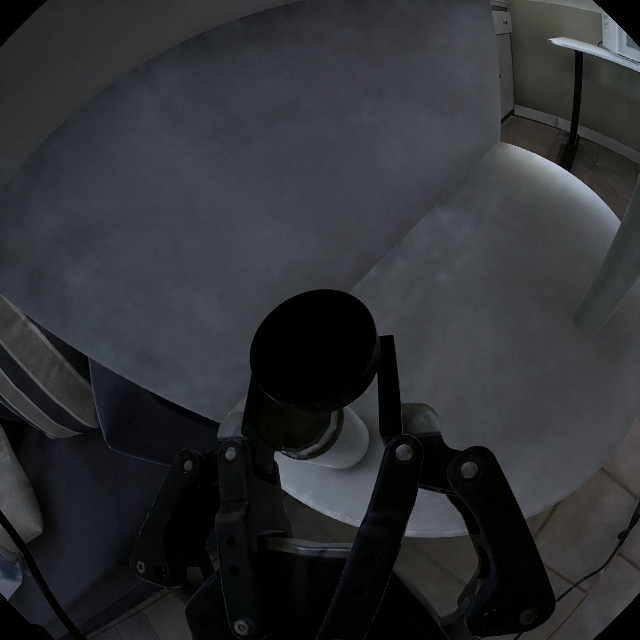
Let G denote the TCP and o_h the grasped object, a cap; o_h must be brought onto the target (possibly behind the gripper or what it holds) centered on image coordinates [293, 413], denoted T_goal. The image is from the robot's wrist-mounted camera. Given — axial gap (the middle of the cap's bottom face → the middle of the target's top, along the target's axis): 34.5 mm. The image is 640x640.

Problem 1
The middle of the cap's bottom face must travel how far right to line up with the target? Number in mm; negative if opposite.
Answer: -24.7
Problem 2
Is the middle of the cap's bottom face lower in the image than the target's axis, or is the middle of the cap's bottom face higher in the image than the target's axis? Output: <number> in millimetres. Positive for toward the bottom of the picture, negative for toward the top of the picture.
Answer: -10.7
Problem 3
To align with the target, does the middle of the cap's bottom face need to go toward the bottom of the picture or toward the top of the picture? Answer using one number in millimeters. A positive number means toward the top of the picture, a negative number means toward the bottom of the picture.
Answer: -10.7
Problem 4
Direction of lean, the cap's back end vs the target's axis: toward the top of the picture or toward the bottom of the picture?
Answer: up
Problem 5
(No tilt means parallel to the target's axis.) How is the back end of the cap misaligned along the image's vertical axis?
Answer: Tilted up
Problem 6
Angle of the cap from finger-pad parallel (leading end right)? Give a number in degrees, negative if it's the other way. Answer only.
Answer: 0
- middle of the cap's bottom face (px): (319, 356)
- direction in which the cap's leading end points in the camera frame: [0.31, 0.59, 0.75]
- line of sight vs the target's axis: 28 degrees
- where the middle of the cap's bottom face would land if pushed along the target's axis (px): (342, 386)
